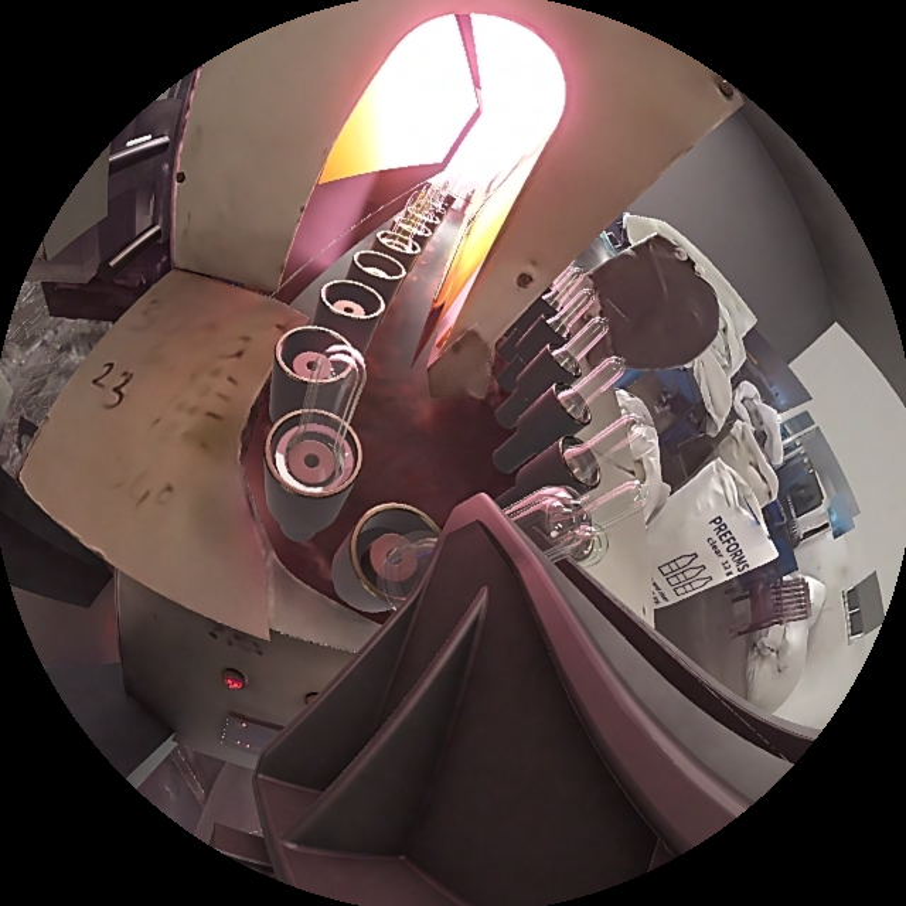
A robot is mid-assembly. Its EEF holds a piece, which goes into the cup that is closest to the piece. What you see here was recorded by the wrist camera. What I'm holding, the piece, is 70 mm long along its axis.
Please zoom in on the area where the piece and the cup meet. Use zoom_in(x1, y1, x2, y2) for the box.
zoom_in(260, 400, 650, 790)
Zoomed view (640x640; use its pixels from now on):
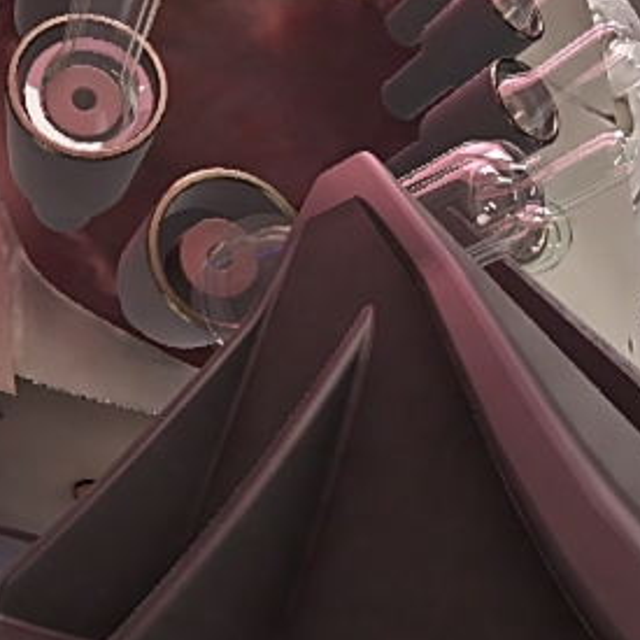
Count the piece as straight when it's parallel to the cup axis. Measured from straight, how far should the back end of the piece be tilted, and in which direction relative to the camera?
9°, toward the camera
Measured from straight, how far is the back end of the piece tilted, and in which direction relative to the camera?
9°, away from the camera
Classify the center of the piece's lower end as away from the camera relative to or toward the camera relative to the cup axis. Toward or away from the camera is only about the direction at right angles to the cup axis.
Toward
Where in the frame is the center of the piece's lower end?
(246, 305)
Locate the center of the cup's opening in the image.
(233, 248)
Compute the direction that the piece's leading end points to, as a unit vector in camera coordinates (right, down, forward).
[-0.59, 0.51, 0.62]
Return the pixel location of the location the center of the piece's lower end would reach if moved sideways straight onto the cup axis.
(240, 244)
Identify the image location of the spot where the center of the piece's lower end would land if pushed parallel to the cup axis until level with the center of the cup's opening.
(239, 307)
